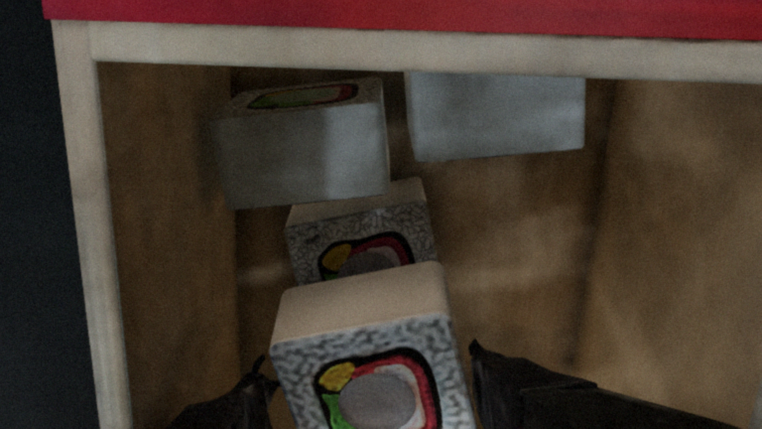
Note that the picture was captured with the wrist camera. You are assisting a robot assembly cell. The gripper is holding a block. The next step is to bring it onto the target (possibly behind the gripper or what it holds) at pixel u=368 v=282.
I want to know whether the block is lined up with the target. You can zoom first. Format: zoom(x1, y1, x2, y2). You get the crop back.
zoom(160, 59, 530, 429)
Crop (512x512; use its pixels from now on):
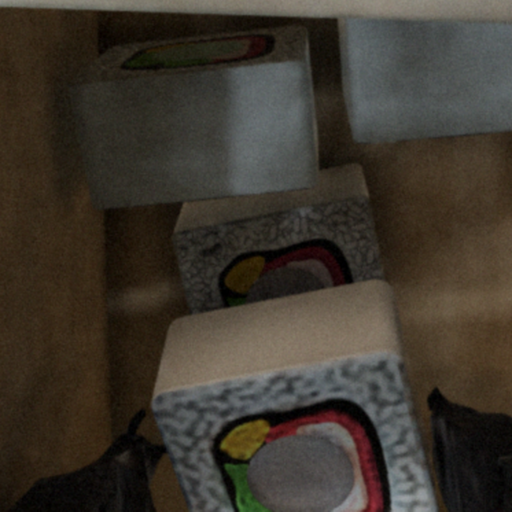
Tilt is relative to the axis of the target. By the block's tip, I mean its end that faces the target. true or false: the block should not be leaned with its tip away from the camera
false
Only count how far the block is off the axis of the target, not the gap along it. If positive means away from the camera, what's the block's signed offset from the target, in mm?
+6.5 mm
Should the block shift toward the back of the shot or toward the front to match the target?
Toward the front
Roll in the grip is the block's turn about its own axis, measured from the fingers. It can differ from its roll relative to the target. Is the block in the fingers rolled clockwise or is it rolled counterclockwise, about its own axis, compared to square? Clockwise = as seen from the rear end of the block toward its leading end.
counterclockwise
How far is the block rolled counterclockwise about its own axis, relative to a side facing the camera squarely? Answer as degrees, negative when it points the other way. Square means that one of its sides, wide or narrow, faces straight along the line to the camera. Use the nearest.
13
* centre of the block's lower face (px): (302, 384)
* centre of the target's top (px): (288, 308)
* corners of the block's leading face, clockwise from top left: (164, 315), (390, 271), (428, 447), (224, 483)
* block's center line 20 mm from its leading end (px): (302, 467)
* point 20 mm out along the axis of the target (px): (287, 362)
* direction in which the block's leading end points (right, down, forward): [0.00, -0.47, 0.88]
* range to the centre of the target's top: 17.1 cm
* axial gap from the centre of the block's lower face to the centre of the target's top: 1.61 cm
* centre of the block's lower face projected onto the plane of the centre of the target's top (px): (301, 340)
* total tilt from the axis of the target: 8 degrees
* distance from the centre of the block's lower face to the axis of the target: 0.69 cm
